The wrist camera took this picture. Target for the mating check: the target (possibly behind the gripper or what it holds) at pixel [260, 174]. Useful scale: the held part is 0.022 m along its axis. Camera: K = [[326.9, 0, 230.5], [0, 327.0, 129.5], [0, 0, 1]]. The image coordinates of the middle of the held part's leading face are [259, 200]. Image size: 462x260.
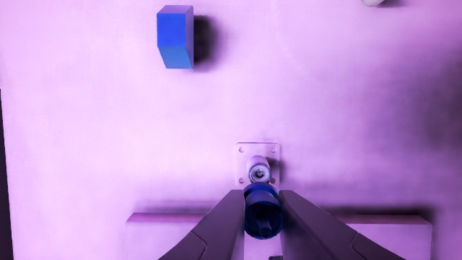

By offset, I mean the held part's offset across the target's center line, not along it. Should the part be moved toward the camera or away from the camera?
toward the camera

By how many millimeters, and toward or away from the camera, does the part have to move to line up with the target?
7.8 mm toward the camera.

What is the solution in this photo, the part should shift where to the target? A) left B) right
B

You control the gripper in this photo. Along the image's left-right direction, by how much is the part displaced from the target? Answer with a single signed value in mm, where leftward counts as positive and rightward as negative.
+2.3 mm

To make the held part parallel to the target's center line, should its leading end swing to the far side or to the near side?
far side

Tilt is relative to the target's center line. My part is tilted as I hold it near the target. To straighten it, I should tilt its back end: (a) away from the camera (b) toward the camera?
b

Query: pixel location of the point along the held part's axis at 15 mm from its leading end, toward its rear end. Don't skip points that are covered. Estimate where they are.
[263, 221]

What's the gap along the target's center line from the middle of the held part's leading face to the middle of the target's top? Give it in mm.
2.5 mm

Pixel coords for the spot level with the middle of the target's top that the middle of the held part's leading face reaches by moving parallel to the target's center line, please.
[258, 197]
